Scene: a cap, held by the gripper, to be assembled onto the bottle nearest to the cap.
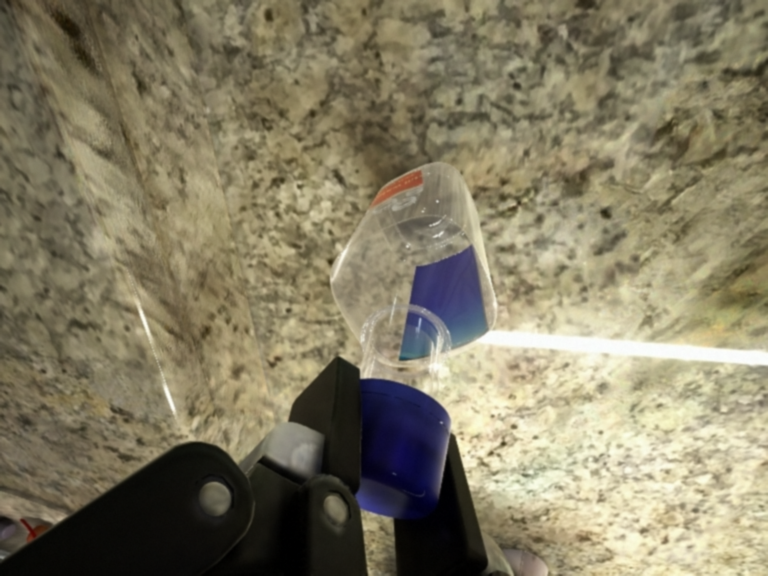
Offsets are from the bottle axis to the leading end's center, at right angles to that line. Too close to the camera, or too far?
Too close.

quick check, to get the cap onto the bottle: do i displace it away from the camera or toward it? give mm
away from the camera, 4 mm

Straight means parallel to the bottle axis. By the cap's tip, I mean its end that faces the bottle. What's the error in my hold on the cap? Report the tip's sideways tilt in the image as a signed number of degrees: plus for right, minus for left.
5°

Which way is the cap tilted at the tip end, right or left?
Right

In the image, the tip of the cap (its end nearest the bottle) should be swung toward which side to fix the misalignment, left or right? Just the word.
left

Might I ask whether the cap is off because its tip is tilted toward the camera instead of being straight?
Yes

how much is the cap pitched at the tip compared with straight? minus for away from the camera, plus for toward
+17°
